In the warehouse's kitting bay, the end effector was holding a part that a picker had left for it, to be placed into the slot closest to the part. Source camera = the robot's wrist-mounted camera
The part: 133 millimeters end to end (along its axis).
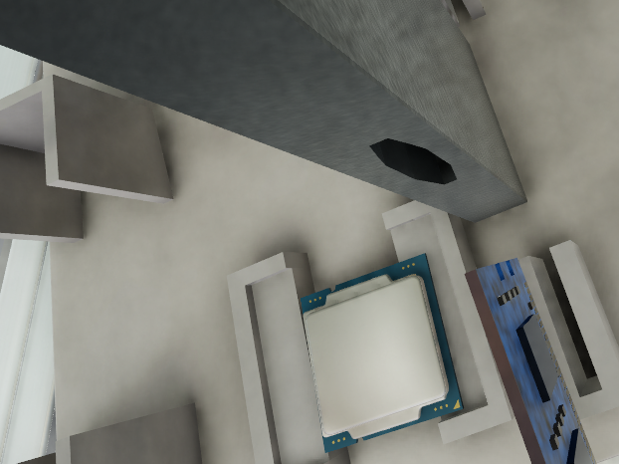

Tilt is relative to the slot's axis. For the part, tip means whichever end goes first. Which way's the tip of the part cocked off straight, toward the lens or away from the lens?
Toward
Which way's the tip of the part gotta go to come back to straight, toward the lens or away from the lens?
Away
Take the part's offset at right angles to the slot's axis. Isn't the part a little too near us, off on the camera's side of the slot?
Yes
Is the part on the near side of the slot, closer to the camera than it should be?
Yes
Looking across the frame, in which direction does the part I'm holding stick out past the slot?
To the right.
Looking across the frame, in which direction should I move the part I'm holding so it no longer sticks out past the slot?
To the left.
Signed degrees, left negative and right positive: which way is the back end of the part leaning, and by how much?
+2°
